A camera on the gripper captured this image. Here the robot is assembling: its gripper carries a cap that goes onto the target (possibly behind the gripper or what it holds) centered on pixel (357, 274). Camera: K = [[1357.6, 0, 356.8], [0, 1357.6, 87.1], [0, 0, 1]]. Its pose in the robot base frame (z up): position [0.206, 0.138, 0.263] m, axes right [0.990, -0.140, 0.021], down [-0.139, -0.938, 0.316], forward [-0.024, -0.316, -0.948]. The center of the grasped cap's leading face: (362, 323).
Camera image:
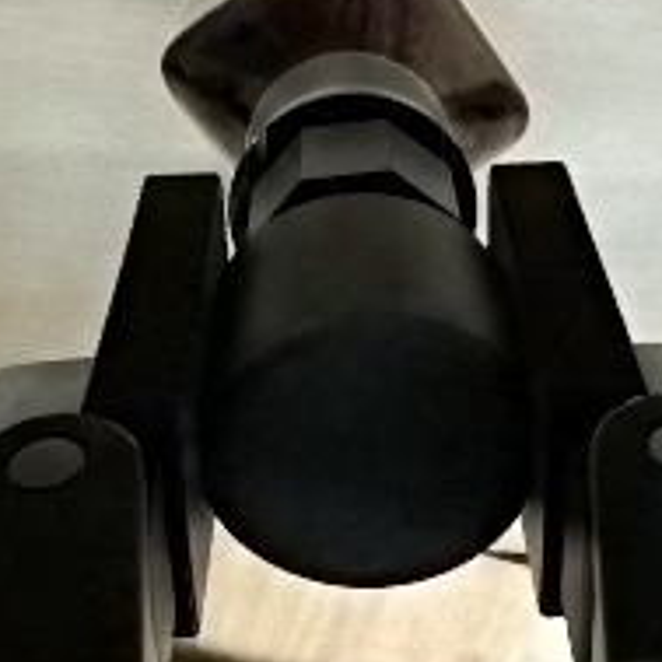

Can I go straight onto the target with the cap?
No. Swing the cap's back end 7° toward the viewer, pivoting on its leading end. Then guide it straight on.
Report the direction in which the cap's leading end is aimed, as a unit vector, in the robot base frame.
[0.02, 0.13, -0.99]
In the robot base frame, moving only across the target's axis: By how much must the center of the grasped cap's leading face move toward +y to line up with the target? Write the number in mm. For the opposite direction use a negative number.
-0.1
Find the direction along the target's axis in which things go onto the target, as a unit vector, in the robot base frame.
[0.00, 0.00, -1.00]
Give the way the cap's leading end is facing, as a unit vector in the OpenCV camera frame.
[-0.02, -0.44, 0.90]
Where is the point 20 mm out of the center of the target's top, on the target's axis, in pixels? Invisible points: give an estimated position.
(363, 383)
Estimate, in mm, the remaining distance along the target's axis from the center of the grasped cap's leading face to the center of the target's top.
10.1 mm
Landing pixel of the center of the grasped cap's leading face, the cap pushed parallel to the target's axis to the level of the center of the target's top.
(359, 272)
